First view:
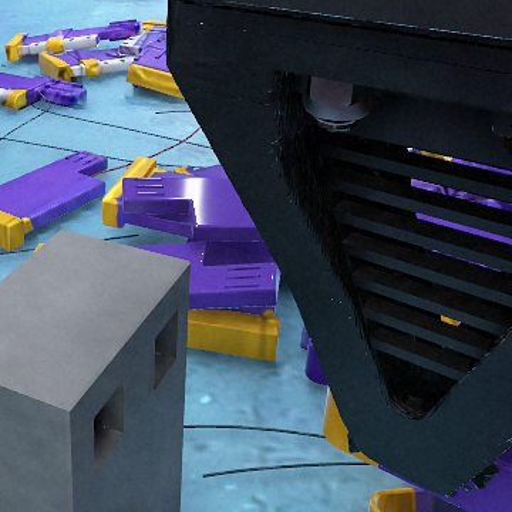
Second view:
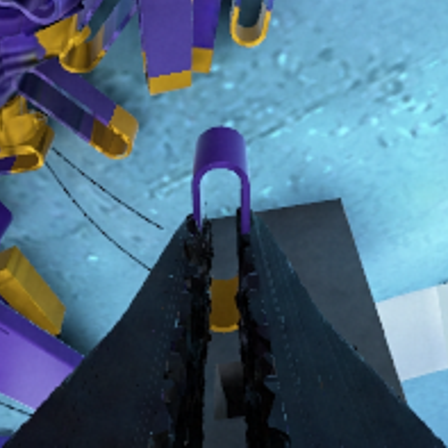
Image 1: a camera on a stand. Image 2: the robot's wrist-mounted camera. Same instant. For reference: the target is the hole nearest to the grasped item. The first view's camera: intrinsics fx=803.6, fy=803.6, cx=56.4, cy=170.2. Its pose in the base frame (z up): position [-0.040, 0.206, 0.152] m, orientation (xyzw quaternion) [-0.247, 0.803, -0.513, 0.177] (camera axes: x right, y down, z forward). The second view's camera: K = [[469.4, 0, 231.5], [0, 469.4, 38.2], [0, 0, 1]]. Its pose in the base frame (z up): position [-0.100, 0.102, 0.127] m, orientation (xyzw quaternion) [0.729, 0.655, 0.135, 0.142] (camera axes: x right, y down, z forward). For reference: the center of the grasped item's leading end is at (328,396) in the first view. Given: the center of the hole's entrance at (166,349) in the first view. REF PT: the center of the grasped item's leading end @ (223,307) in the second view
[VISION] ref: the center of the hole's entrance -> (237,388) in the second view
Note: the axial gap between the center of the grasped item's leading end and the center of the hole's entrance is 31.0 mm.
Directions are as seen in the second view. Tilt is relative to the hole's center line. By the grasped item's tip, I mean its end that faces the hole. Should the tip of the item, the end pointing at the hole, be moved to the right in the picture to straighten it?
Yes
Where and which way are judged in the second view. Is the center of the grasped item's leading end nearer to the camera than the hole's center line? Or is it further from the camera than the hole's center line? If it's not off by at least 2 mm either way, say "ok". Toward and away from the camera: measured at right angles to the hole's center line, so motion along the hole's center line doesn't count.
Nearer
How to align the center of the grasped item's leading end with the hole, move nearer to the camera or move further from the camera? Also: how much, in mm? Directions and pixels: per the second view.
Further, 3.7 mm
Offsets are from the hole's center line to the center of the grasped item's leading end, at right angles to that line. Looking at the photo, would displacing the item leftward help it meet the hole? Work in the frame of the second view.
Yes
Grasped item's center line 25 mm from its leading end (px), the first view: (486,467)
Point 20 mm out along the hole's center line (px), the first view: (268,380)
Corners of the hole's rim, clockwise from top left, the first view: (178,308), (176,359), (154,391), (155,338)
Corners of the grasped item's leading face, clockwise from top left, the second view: (208,284), (239,284), (241,332), (206,333)
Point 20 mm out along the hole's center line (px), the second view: (220,331)
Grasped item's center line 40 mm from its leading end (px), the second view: (220,143)
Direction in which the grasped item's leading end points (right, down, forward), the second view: [0.01, 0.93, 0.37]
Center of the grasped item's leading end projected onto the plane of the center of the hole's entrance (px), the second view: (250,400)
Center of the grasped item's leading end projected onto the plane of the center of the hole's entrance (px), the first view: (160,344)
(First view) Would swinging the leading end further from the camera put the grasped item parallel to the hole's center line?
No
